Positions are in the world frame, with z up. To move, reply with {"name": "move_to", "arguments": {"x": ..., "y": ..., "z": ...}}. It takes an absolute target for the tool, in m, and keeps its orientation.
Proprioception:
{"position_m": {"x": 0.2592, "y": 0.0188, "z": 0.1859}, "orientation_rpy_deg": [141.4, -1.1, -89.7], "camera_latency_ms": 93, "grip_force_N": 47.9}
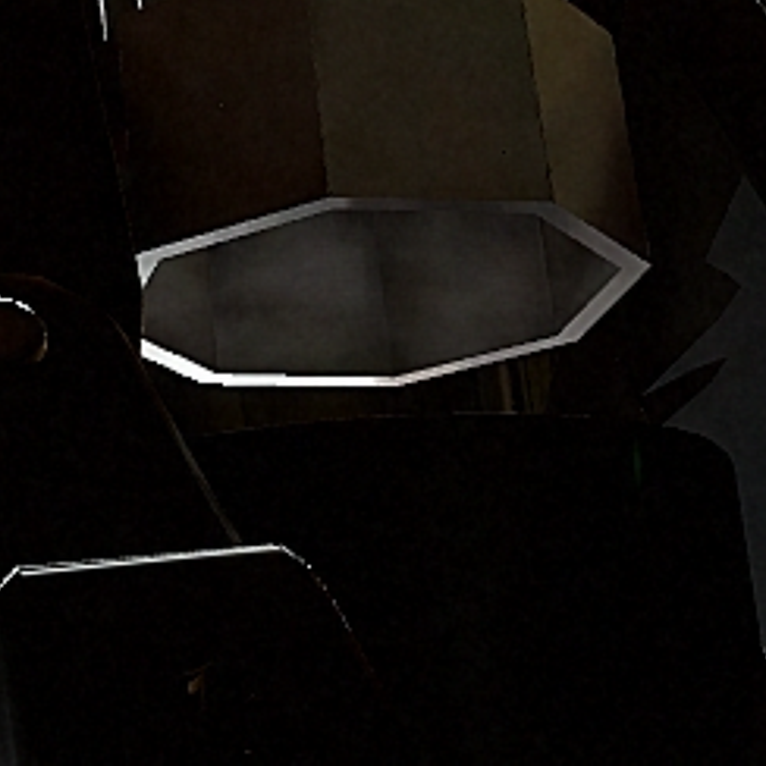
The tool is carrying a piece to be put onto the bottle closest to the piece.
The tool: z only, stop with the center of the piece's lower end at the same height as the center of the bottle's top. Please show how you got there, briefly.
Now at {"x": 0.2592, "y": 0.0188, "z": 0.1859}
Move by {"x": 0.0000, "y": 0.0000, "z": -0.0094}
x: 0.2592 + 0.0000 = 0.2592
y: 0.0188 + 0.0000 = 0.0188
z: 0.1859 - 0.0094 = 0.1765
Final answer: {"name": "move_to", "arguments": {"x": 0.2592, "y": 0.0188, "z": 0.1765}}
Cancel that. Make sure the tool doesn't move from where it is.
{"name": "move_to", "arguments": {"x": 0.2592, "y": 0.0188, "z": 0.1859}}
